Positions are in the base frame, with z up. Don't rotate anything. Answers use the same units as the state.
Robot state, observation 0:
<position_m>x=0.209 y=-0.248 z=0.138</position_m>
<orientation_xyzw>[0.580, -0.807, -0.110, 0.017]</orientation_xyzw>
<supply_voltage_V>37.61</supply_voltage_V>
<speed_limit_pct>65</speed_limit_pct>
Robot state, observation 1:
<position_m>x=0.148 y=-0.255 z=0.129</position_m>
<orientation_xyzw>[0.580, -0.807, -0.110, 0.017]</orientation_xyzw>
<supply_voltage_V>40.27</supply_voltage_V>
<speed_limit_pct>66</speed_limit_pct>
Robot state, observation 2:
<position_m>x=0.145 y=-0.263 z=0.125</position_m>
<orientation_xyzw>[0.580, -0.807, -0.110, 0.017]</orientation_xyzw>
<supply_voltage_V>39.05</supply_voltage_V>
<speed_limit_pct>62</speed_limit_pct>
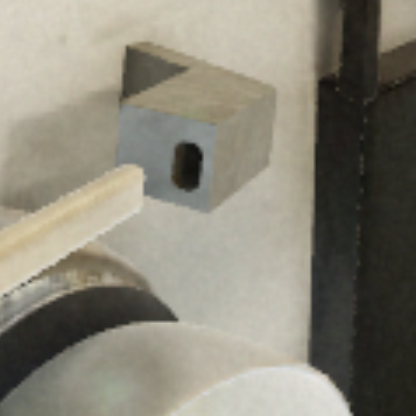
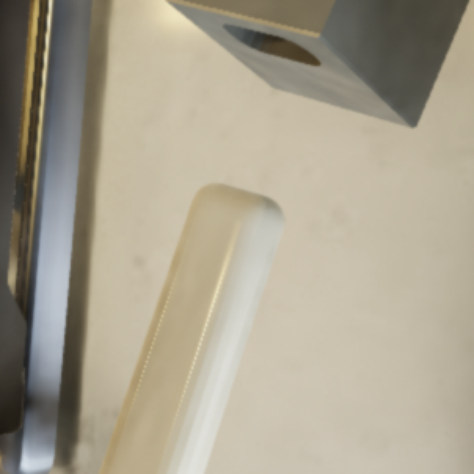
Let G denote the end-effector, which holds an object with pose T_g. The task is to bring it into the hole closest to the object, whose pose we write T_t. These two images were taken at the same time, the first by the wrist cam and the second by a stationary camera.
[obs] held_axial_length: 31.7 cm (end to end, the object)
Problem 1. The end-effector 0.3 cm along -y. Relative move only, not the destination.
x=0.000 y=-0.003 z=0.000

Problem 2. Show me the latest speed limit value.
62%
